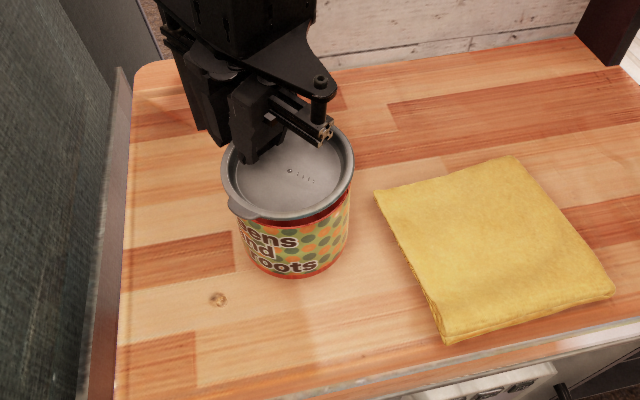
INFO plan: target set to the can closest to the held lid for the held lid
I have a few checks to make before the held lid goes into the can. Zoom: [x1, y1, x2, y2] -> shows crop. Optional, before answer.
[170, 70, 390, 290]
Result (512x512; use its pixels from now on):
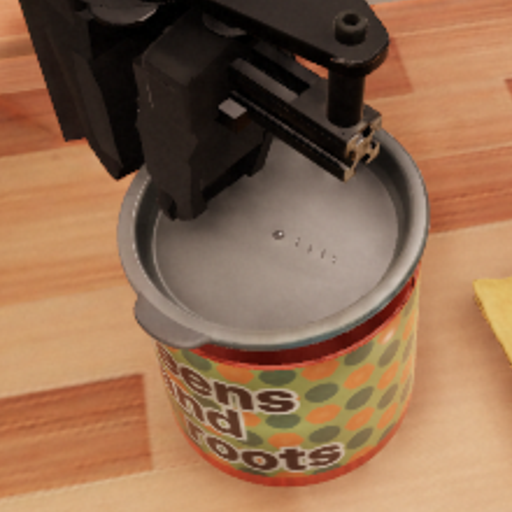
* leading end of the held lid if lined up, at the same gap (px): (275, 232)
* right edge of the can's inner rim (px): (415, 234)
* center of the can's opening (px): (277, 248)
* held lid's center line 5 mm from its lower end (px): (273, 217)
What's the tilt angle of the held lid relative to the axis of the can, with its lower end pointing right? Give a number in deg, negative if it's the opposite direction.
3
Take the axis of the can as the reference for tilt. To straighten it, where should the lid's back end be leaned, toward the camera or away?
It should be leaned away from the camera.
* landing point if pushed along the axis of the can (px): (278, 248)
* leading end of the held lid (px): (276, 231)
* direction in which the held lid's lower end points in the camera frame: [0.06, 0.56, 0.83]
